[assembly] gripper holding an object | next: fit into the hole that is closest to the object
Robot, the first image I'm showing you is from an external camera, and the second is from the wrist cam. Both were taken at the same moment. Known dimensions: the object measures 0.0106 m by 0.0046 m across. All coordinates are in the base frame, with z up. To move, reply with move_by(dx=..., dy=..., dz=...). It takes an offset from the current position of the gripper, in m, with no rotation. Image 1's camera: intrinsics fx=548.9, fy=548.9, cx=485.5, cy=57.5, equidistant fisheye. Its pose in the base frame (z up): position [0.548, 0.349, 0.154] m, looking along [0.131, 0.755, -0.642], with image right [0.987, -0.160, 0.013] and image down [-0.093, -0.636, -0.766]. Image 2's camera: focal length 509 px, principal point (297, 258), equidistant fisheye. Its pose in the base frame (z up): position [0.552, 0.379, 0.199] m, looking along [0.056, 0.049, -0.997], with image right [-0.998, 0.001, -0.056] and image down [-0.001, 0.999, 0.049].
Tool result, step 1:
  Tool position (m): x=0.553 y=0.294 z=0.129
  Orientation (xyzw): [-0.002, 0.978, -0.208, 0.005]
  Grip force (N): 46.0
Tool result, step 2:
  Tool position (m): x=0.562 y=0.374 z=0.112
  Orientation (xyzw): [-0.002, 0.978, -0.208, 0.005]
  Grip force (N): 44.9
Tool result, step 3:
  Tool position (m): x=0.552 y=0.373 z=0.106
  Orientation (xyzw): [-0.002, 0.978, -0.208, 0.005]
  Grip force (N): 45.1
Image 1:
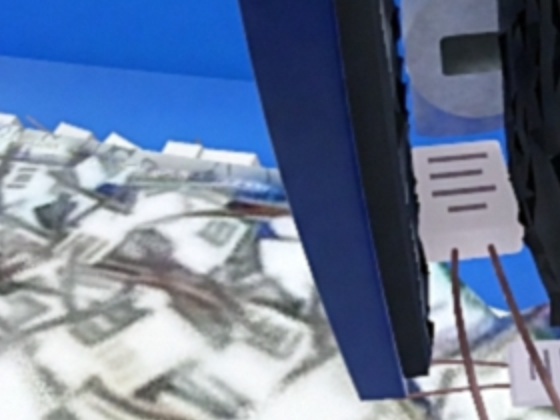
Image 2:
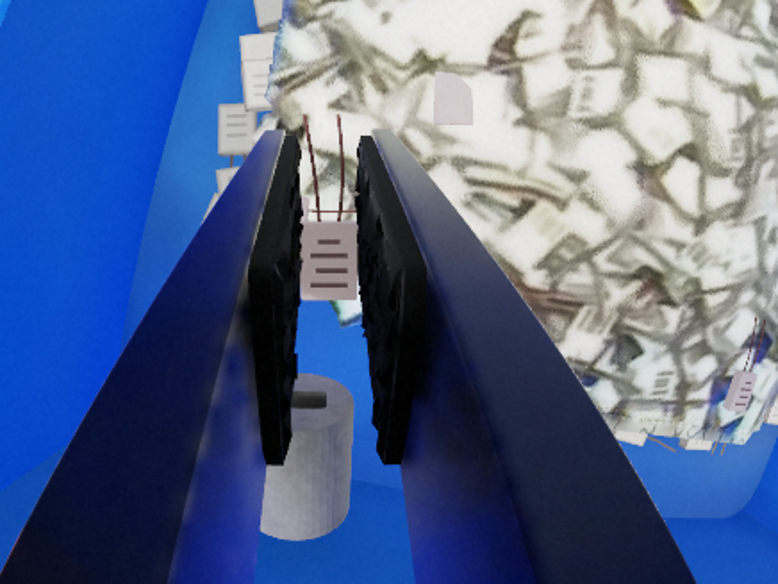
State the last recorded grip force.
45.1 N

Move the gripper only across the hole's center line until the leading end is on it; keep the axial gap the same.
move_by(dx=0.007, dy=0.001, dz=0.002)
